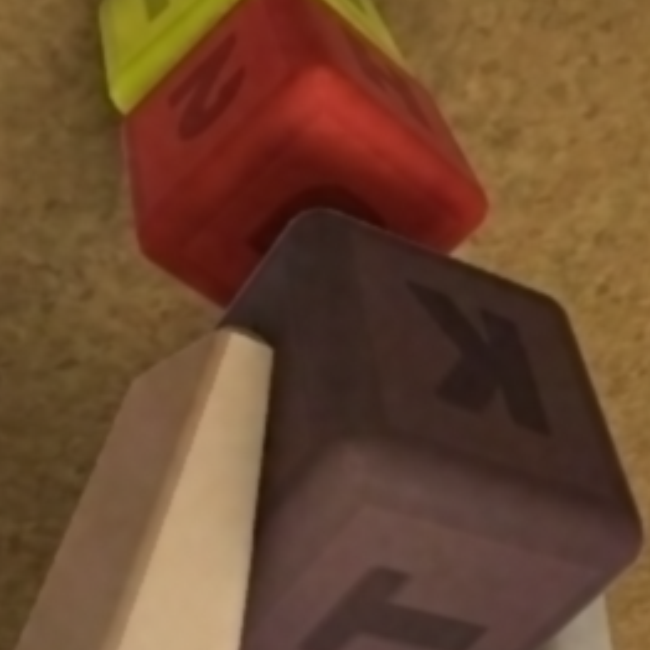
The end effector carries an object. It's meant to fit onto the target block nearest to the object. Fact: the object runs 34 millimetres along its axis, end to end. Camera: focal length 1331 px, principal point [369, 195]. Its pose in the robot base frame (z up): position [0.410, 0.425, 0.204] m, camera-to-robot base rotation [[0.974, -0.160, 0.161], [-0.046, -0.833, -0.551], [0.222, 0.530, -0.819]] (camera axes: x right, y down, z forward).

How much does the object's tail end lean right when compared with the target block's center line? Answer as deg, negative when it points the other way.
-6
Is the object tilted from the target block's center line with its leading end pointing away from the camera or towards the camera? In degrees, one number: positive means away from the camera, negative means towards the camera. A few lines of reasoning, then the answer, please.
Leading end at [358, 347]
30 mm back along its center line: [401, 579]
If it were straight, that would be at [429, 552]
The difference has a component of 18.3 px away from the camera
At about 7.22 px/mm, that's 18.3 / 7.22 = 2.5 mm
Its tail end leans asin(2.5 / 30) = 5° that way, so its leading end points towards the camera
Final answer: -5
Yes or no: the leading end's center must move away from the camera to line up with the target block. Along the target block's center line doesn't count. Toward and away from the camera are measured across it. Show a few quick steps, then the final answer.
Leading end at [358, 347], target block at [322, 237]
Gap along the axis ≈ 23.9 mm
Pushed straight on, it lands at [316, 228]
Its miss has a component of 10.2 px towards the camera
Scale that way ≈ 6.51 px/mm
Offset = 10.2 / 6.51 = 1.6 mm
Final answer: Yes
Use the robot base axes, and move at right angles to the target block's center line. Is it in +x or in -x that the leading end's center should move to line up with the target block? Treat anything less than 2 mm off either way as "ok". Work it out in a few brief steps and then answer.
Move right ≈ 0.3 mm, along [0.98, 0.20, 0.00]
Move away from the camera ≈ 1.6 mm, along [0.20, -0.98, 0.00]
x: 0.3 × 0.98 + 1.6 × 0.2 = 0.6 mm
Final answer: ok
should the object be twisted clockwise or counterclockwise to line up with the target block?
clockwise
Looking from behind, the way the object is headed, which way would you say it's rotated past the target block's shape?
Counterclockwise.
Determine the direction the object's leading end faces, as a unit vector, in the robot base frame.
[0.09, 0.10, -0.99]
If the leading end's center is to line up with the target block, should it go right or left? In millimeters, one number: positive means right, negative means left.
0.3
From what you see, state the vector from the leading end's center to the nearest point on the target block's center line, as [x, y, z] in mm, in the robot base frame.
[0.6, -1.5, 0.0]
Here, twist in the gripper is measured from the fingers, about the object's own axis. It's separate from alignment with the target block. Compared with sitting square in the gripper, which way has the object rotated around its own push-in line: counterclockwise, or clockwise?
It has rotated counterclockwise, by 6 degrees.
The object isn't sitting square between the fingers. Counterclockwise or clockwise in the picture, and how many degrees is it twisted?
Counterclockwise, 6°
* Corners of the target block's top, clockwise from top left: [138, 256], [323, 74], [495, 218], [320, 376]
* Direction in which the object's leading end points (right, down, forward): [-0.14, -0.63, 0.77]
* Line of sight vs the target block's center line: 36°
